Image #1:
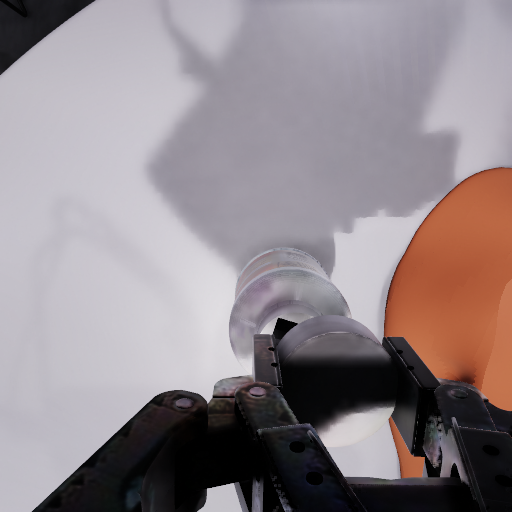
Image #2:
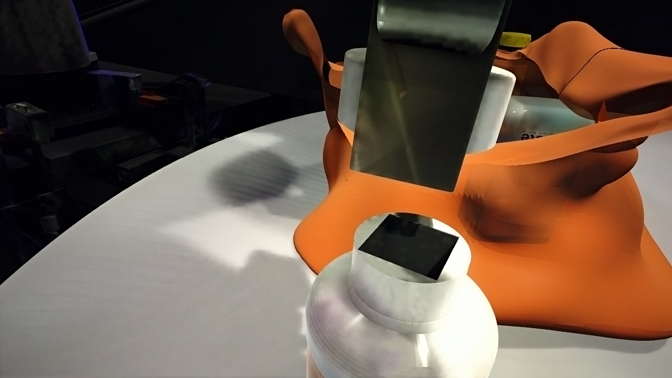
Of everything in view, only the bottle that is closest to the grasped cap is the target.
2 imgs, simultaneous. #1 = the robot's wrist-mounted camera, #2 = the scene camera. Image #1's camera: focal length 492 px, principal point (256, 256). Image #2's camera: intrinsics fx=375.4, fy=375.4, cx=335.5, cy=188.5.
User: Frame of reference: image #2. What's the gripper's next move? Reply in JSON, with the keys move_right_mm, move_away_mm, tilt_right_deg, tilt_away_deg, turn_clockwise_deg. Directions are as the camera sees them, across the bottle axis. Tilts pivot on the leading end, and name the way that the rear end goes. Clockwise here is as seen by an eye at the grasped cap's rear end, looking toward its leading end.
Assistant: {"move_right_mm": 4.1, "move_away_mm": -8.9, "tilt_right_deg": -3, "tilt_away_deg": -3, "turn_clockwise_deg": 0}
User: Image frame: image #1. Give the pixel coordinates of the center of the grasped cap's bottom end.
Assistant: (328, 369)
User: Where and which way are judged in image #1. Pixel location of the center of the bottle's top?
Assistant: (294, 349)
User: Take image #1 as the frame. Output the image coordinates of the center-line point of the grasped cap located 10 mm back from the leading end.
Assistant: (333, 383)
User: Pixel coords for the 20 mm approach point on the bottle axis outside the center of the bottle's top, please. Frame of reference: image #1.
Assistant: (299, 369)
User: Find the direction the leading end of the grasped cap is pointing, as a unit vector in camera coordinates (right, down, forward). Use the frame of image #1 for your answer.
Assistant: [-0.04, -0.22, 0.98]
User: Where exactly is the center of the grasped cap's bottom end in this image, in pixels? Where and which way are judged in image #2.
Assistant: (414, 124)
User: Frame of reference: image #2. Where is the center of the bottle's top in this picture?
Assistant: (411, 243)
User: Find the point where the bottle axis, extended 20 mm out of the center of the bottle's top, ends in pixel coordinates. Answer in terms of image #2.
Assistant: (423, 176)
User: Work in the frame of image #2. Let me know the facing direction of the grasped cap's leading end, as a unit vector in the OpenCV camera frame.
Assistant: [-0.11, 0.89, 0.45]
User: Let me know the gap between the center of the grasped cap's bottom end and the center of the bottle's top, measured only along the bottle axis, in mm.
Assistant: 29.6
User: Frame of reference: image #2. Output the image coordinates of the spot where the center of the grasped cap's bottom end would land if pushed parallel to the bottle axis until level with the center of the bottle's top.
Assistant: (399, 222)
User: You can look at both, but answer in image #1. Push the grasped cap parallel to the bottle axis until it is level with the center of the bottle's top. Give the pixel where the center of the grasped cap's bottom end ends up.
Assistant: (317, 340)
